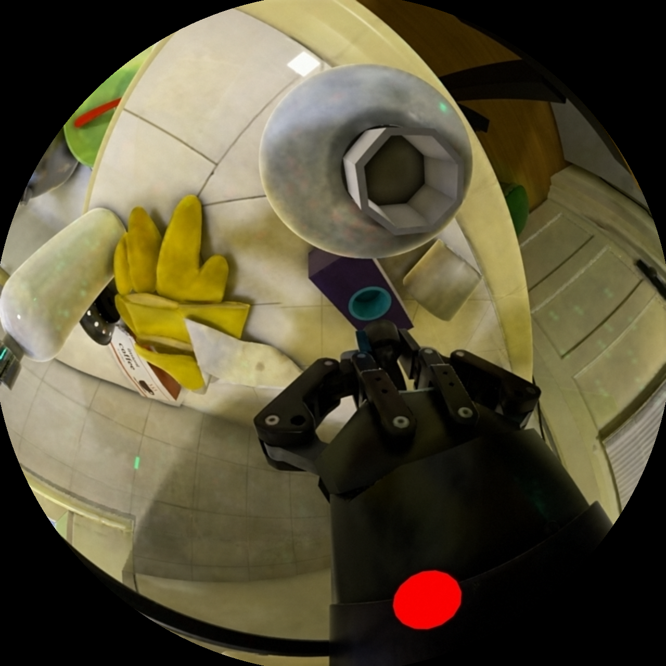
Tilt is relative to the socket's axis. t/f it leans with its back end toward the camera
true
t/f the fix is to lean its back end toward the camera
false
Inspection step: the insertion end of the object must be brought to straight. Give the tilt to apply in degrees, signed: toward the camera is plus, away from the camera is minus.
7°
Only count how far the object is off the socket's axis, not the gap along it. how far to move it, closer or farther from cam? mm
closer, 5.0 mm
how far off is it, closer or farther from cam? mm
farther, 5.0 mm
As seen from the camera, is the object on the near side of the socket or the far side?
far
